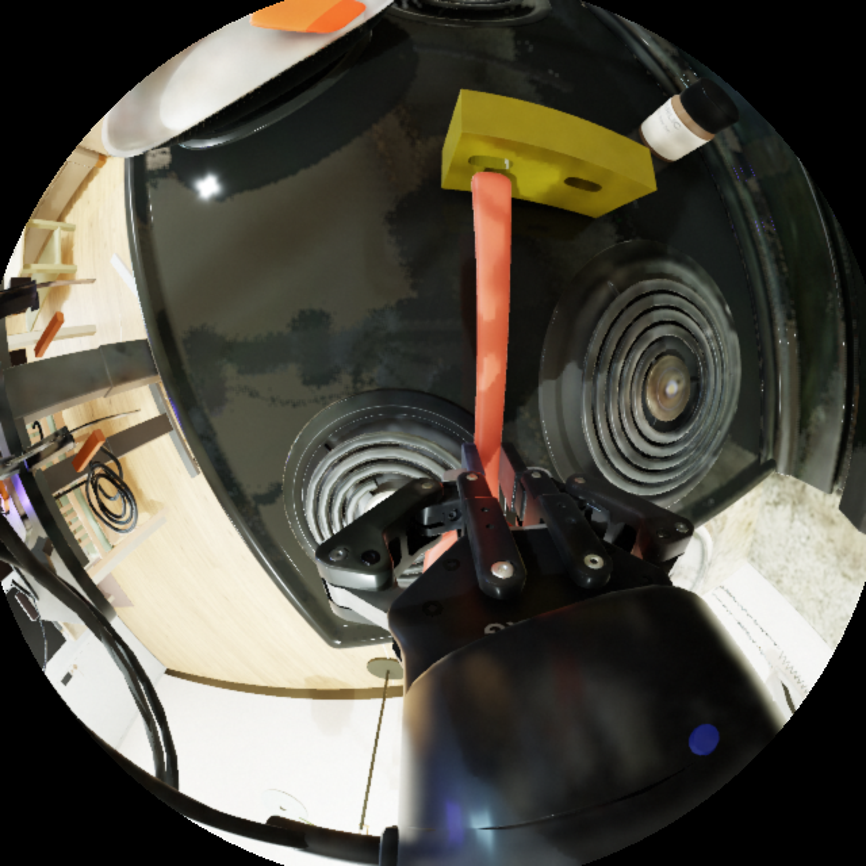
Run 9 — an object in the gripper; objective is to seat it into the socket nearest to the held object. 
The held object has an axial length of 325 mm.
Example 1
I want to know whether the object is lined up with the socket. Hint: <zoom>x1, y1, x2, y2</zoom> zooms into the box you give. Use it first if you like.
<zoom>430, 130, 600, 300</zoom>
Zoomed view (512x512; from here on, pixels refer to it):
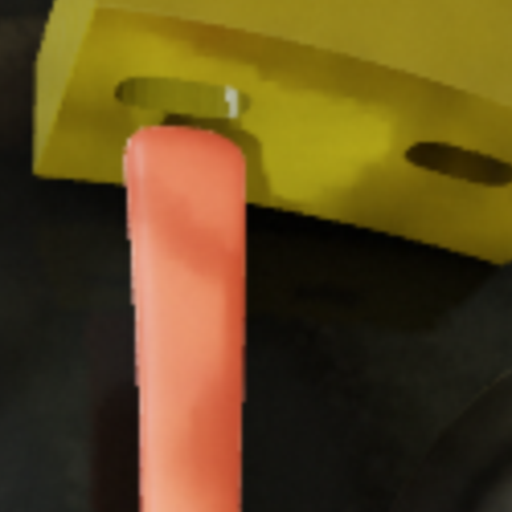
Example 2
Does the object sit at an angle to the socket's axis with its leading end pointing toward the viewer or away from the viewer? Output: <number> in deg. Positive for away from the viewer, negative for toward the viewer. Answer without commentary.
-3
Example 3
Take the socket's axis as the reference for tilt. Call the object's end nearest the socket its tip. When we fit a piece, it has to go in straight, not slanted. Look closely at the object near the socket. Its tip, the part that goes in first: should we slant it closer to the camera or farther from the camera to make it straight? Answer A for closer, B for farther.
B
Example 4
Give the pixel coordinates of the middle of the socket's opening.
(183, 97)
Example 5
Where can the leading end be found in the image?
(183, 132)
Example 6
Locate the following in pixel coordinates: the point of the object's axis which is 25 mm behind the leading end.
(188, 259)
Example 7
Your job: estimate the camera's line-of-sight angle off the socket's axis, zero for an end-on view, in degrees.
58°
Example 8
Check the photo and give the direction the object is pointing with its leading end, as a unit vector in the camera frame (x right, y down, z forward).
[0.00, -0.94, -0.34]
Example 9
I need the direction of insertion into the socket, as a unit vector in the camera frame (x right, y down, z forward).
[0.02, -0.96, -0.29]
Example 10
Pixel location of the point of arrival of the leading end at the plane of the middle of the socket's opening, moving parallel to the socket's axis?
(182, 90)
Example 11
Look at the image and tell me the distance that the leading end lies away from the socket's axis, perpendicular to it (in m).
0.002 m
